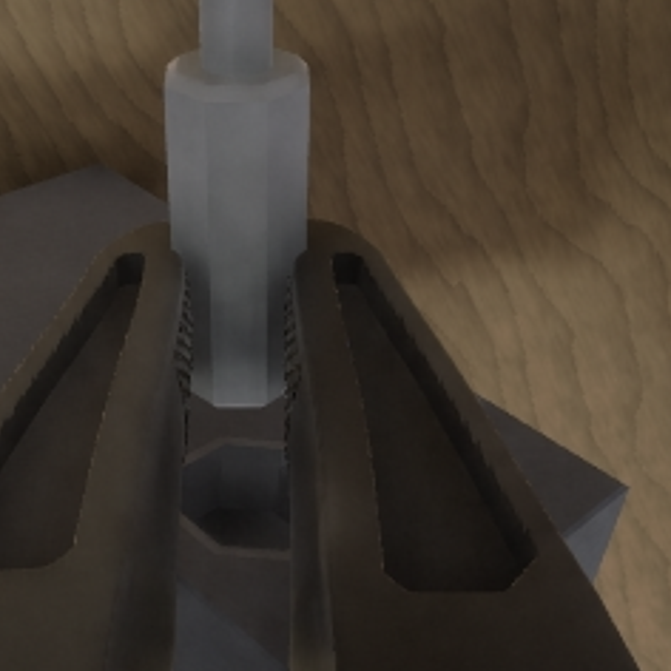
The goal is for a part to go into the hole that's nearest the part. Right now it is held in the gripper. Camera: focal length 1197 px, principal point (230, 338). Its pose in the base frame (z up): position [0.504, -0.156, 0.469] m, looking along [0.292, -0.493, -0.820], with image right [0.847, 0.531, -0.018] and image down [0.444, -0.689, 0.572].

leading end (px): (240, 376)
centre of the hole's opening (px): (253, 494)
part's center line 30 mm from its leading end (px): (237, 84)
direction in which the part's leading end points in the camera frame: [0.01, 0.84, 0.54]
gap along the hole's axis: 20.0 mm
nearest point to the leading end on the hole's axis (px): (274, 348)
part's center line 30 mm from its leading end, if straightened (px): (275, 90)
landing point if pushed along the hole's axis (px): (222, 525)
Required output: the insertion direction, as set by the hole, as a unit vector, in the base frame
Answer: [0.45, -0.89, 0.00]
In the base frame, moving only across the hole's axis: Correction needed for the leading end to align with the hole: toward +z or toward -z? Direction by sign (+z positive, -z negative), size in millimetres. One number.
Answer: -5.2
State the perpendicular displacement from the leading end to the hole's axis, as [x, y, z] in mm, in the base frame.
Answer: [3.0, 1.5, -5.2]
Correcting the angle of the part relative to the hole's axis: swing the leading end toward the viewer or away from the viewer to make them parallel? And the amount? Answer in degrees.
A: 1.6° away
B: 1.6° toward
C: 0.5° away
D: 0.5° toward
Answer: A
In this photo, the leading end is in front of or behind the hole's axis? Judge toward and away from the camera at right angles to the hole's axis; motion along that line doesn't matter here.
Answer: in front
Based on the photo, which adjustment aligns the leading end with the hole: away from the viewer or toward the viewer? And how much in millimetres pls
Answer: away, 5.5 mm
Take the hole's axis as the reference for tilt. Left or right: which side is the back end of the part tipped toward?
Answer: Left
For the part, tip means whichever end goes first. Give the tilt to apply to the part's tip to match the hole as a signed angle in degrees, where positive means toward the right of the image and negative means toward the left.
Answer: -6.3°
